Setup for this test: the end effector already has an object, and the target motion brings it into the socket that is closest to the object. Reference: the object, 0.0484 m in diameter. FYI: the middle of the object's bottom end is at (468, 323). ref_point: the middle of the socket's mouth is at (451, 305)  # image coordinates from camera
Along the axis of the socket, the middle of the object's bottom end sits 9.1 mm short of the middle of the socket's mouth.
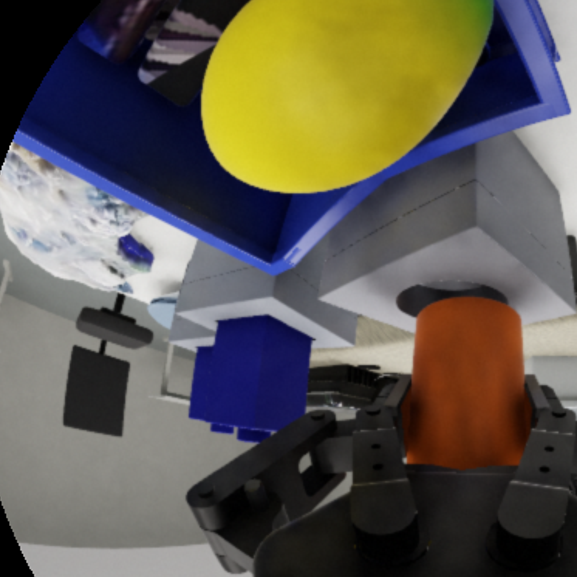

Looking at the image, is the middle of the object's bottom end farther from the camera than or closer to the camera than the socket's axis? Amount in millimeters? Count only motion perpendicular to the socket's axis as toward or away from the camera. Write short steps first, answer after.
Leading end at (468, 323), socket at (451, 305)
Gap along the axis ≈ 9.1 mm
Pushed straight in, it lands at (468, 305)
Its miss has a component of 0.4 px closer to the camera
Scale that way ≈ 0.8 px/mm
Offset = 0.4 / 0.8 = 0.5 mm
Answer: Closer, 0.5 mm
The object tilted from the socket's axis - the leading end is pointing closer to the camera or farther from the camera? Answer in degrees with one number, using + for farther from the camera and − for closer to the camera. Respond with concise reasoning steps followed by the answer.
If it were straight, the object would be seen about 71° from end-on
It's seen about 63° from end-on
Its back end leans 71 - 63 = 8° closer to the camera, so its leading end points farther from the camera
Answer: 8
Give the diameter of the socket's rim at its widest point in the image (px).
112 px
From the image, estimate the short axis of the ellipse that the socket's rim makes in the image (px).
42 px
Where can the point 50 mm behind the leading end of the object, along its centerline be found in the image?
(467, 432)
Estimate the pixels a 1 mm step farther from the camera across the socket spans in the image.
0.8
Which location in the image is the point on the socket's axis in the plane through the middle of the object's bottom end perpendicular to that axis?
(451, 323)
